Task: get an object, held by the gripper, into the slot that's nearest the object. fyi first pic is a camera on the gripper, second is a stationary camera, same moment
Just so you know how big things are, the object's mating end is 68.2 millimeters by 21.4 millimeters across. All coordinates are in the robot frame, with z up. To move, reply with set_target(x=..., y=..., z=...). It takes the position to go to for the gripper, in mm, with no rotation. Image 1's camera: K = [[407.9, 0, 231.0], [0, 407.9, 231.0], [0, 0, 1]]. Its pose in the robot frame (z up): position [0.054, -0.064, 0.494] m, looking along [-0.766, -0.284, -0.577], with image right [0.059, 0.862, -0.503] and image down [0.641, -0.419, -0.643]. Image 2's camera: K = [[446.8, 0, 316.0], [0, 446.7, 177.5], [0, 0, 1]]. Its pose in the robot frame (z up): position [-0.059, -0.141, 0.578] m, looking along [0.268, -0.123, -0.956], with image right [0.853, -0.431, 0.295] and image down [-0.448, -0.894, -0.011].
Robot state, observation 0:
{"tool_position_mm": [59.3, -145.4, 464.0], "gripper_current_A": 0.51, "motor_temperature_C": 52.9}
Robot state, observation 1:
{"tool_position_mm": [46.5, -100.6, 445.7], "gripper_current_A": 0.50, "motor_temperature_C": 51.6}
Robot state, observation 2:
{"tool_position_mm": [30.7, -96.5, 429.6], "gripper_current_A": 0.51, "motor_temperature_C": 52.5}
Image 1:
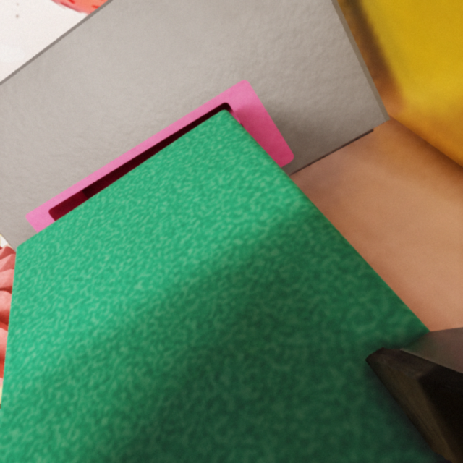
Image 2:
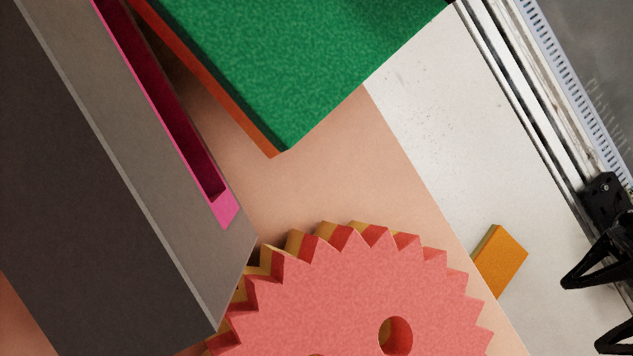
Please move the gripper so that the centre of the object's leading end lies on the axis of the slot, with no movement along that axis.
set_target(x=30.7, y=-97.3, z=429.7)
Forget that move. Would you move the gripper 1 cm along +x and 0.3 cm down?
set_target(x=40.7, y=-96.5, z=426.6)
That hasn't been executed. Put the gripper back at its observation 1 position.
set_target(x=46.5, y=-100.6, z=445.7)
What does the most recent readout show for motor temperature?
52.5 C
